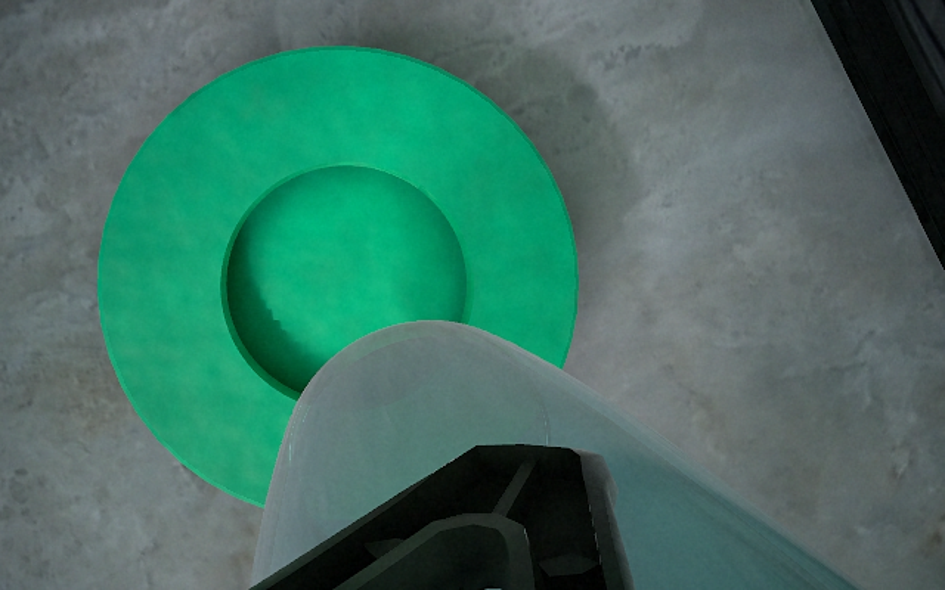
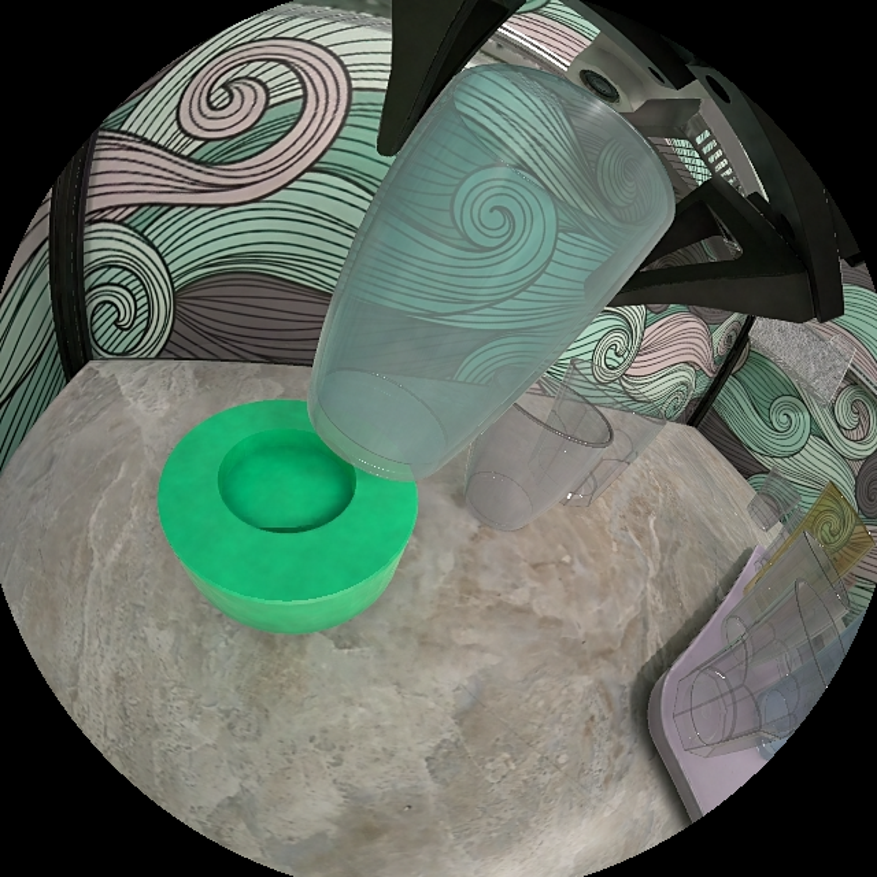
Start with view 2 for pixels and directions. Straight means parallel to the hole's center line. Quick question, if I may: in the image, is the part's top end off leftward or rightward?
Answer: It is off 14.4° rightward.
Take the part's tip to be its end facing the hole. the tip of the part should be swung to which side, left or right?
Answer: right
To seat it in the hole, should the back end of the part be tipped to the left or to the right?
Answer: left
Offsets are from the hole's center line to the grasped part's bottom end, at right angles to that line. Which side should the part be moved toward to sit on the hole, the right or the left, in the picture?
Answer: left
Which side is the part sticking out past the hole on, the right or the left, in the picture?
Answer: right
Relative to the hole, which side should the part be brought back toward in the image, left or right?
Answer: Left
